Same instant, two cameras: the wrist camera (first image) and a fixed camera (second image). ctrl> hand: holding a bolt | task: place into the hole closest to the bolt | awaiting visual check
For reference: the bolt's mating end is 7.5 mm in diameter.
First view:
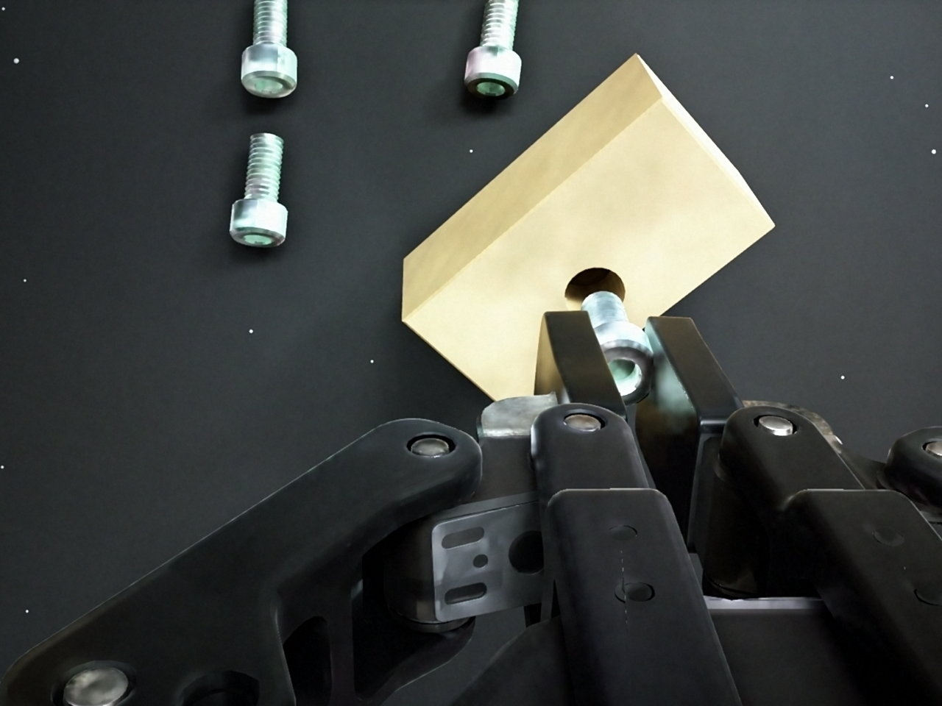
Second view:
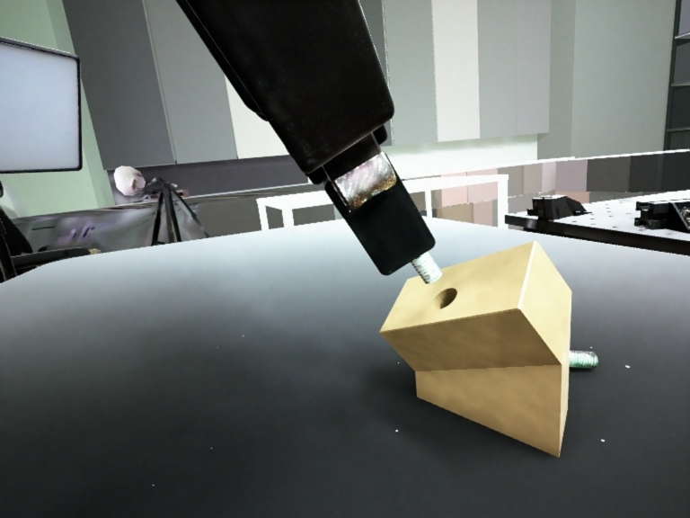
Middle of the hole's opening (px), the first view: (594, 294)
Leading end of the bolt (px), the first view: (601, 311)
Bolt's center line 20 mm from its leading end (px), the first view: (617, 364)
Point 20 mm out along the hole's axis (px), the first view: (611, 351)
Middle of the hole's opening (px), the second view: (444, 298)
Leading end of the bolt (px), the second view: (433, 277)
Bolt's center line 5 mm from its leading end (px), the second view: (426, 267)
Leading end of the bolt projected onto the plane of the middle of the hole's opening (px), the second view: (447, 295)
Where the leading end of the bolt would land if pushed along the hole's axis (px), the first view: (594, 285)
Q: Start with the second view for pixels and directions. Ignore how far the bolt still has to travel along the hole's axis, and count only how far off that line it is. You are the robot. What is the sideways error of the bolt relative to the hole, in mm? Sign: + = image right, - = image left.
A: +1.9 mm
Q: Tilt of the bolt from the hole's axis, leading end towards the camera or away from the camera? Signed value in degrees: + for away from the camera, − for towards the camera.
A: -2.2
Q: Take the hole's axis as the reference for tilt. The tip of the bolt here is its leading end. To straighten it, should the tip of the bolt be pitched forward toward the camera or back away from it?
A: The tip should be pitched back away from the camera.
